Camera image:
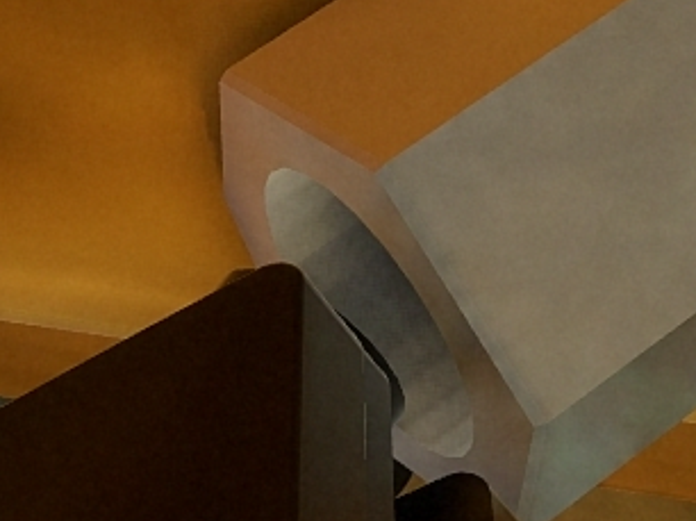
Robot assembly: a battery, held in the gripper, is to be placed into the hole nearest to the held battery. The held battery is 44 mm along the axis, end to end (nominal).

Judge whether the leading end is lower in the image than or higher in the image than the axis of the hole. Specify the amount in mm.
higher, 0.3 mm
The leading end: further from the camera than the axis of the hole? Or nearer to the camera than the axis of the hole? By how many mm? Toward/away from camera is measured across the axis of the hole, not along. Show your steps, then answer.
Leading end at [316, 342], hole at [366, 314]
Gap along the axis ≈ 3.8 mm
Pushed straight in, it lands at [380, 297]
Its miss has a component of 21.5 px nearer to the camera
Scale that way ≈ 6.65 px/mm
Offset = 21.5 / 6.65 = 3.2 mm
Answer: nearer, 3.2 mm
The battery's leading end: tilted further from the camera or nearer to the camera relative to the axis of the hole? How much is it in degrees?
further, 6°
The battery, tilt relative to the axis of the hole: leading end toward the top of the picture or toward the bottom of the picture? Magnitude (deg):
up, 17°
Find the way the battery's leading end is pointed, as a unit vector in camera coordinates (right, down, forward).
[0.55, -0.71, 0.44]
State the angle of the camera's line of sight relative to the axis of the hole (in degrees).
72°
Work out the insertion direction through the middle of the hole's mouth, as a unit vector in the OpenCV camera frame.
[0.78, -0.52, 0.34]
